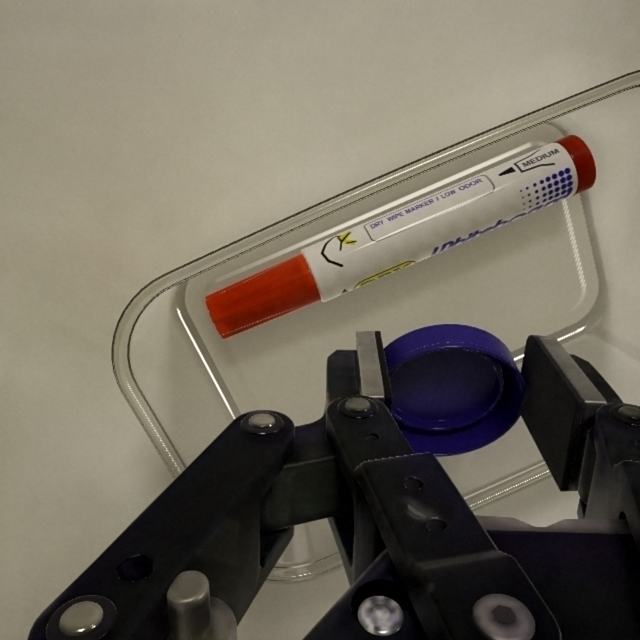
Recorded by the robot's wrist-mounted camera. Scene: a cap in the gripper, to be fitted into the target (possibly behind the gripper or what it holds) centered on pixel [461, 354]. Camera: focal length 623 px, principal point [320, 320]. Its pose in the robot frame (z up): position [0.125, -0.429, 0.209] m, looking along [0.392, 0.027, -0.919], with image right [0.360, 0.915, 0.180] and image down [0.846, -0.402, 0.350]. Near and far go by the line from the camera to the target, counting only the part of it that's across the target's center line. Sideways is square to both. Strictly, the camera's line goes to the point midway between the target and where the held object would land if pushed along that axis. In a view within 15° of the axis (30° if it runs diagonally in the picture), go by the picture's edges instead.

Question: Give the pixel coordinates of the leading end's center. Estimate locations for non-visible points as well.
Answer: [440, 380]
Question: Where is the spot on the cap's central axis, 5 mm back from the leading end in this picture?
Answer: [443, 393]
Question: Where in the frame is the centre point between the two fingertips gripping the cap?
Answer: [448, 366]
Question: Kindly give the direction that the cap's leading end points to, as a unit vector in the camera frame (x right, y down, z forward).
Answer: [0.00, -0.62, 0.78]
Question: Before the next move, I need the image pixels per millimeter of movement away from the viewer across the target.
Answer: 3.0
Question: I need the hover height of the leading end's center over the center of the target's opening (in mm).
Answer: 7.6 mm
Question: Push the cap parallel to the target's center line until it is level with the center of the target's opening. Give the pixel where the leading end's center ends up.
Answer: [430, 369]
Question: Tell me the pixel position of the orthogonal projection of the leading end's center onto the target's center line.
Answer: [472, 365]
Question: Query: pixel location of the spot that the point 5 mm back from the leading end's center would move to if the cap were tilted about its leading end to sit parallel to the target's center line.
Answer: [447, 388]
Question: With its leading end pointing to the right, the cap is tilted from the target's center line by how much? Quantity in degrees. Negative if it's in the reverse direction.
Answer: 19
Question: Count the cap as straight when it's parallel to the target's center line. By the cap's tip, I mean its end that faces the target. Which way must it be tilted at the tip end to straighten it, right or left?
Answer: left
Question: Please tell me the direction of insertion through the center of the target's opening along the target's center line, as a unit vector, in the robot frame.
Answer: [0.00, 0.00, -1.00]
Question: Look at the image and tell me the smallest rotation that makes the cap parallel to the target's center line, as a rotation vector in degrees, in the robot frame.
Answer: [-16, -13, 0]
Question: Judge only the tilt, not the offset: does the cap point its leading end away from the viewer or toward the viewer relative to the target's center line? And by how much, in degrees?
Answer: toward, 7 degrees
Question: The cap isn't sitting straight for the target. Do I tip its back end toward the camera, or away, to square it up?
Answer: Toward
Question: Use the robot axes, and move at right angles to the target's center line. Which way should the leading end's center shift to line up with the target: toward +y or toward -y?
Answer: +y
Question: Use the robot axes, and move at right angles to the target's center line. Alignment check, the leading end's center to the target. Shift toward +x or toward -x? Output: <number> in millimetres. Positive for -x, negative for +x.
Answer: 0.4
